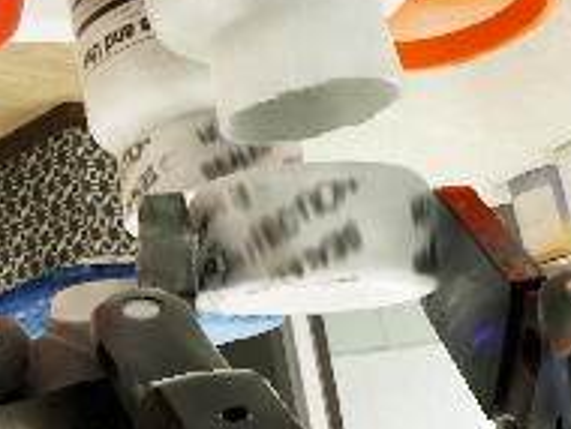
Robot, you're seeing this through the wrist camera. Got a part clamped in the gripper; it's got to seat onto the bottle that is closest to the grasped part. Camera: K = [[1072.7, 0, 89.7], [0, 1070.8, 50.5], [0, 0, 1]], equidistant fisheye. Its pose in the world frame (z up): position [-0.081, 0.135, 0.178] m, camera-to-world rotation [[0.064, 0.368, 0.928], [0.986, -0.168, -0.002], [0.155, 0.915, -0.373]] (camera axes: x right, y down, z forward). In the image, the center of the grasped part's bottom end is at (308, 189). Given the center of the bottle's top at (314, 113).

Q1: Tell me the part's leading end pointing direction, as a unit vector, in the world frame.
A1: [-0.02, 0.15, -0.99]
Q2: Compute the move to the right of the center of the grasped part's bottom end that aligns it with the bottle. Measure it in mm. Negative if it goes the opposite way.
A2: 3.6
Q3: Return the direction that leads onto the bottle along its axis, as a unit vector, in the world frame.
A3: [0.00, 0.00, -1.00]
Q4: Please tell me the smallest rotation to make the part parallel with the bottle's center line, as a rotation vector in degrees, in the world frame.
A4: [-8, -1, 0]
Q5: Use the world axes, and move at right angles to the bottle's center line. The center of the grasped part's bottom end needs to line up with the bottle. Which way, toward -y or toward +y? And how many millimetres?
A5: 3.2 mm +y
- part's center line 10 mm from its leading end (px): (312, 251)
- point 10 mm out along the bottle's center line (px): (328, 172)
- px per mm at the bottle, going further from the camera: 1.8
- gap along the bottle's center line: 11.5 mm
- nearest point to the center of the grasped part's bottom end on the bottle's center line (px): (330, 182)
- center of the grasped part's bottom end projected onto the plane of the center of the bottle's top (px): (293, 121)
